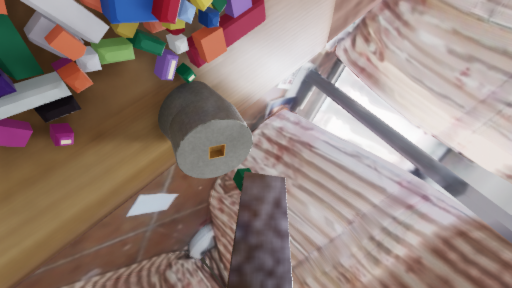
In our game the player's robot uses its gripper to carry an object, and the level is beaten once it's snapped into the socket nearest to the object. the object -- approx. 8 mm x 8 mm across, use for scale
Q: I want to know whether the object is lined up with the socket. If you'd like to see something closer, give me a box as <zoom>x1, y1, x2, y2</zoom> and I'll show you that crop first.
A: <zoom>180, 80, 290, 190</zoom>
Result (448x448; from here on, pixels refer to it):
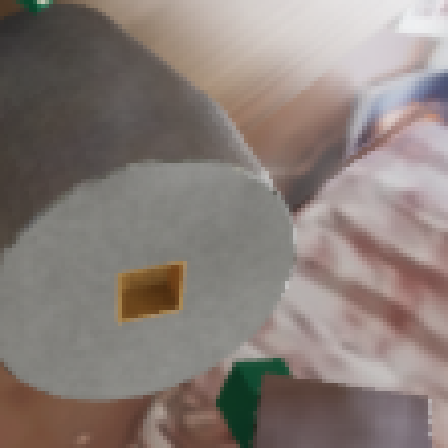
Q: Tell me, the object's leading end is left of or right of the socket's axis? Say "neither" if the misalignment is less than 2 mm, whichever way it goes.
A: right
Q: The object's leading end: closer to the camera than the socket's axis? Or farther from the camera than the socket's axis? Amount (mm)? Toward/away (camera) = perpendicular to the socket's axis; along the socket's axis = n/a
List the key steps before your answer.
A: Leading end at [248, 380], socket at [151, 292]
Gap along the axis ≈ 33.4 mm
Pushed straight in, it lands at [172, 231]
Its miss has a component of 45.5 px closer to the camera
Scale that way ≈ 4.19 px/mm
Offset = 45.5 / 4.19 = 10.9 mm
So: 10.9 mm closer
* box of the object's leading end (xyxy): [215, 358, 282, 403]
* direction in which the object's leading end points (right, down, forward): [-0.47, -0.61, 0.64]
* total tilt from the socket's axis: 4 degrees
